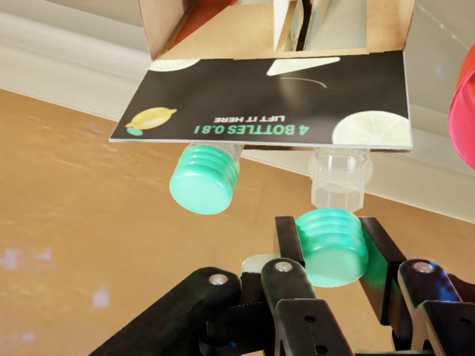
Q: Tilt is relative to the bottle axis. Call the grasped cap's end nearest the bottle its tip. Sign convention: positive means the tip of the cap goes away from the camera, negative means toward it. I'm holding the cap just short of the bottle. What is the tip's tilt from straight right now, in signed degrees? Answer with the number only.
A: 2

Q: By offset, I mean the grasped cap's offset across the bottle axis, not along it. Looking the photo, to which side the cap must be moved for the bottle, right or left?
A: Right

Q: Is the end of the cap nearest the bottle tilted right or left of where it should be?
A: left

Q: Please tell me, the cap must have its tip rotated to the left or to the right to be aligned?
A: To the right.

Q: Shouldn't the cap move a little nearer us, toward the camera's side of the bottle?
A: Yes

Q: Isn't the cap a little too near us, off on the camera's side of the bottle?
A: No

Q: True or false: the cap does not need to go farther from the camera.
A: True
